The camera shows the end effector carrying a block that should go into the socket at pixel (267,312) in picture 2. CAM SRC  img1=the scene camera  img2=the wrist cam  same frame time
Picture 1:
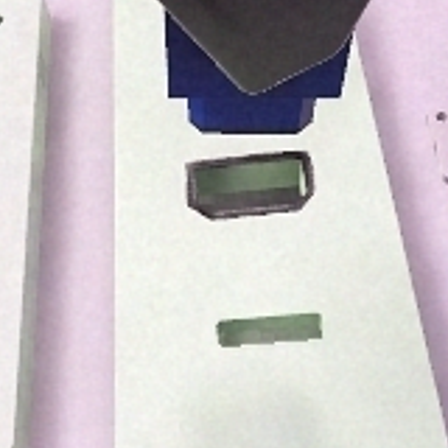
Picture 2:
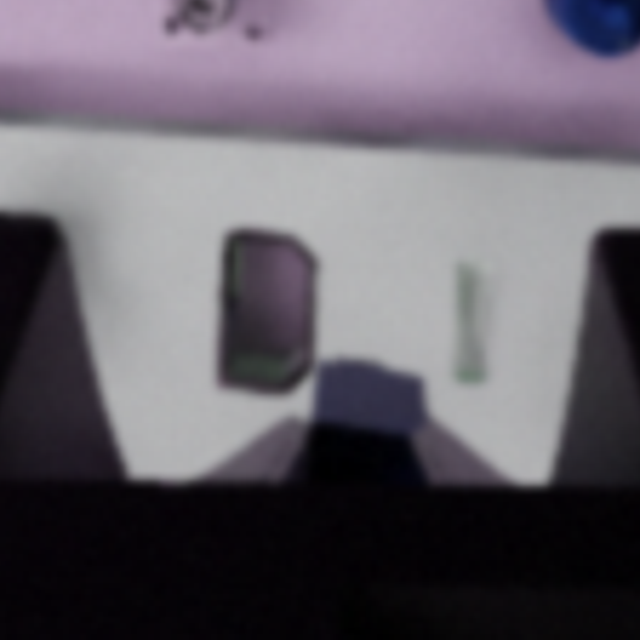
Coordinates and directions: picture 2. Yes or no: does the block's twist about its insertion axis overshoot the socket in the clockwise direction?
Yes

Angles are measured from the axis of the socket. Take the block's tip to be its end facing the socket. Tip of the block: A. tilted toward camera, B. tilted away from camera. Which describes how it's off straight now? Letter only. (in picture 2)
B

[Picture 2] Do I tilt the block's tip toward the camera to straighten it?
Yes.

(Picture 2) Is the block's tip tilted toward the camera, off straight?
No.

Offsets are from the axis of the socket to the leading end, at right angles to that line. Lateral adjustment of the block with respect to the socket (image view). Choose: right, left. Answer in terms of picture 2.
Left

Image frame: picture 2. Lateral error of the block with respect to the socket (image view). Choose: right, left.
Right
